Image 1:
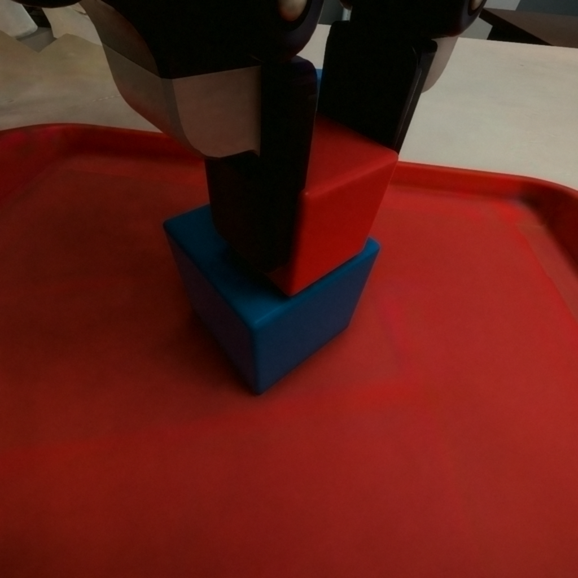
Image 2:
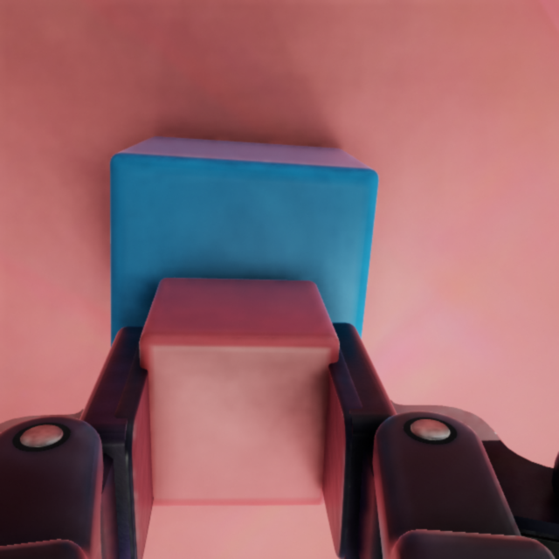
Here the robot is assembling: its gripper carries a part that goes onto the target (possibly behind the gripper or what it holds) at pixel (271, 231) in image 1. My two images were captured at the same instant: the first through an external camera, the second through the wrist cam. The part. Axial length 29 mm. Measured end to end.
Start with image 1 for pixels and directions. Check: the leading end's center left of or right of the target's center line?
right
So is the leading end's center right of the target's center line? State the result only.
yes
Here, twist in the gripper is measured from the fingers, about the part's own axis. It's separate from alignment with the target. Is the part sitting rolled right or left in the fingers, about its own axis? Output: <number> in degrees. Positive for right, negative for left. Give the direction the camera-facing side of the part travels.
-1
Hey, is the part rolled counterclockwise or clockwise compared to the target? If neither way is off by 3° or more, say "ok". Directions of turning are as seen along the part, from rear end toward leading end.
ok
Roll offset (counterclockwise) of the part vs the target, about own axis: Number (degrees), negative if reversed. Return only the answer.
1
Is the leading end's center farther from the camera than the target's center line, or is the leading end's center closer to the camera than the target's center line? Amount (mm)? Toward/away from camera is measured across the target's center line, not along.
closer, 7.8 mm
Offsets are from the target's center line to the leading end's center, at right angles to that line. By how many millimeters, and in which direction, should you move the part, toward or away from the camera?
7.8 mm away from the camera
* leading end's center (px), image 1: [293, 243]
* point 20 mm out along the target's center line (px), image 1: [272, 171]
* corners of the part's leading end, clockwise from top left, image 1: [221, 235], [296, 202], [364, 251], [288, 300]
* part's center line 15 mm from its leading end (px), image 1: [299, 198]
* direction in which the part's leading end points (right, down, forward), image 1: [-0.09, 0.63, 0.77]
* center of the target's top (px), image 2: [239, 293]
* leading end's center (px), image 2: [236, 348]
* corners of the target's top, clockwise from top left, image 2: [108, 153], [381, 171], [354, 415], [109, 405]
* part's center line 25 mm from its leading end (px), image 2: [238, 413]
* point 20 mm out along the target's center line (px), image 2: [237, 330]
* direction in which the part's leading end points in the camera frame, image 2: [-0.07, -0.30, 0.95]
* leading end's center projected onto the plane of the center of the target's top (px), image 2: [237, 343]
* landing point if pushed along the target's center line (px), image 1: [292, 250]
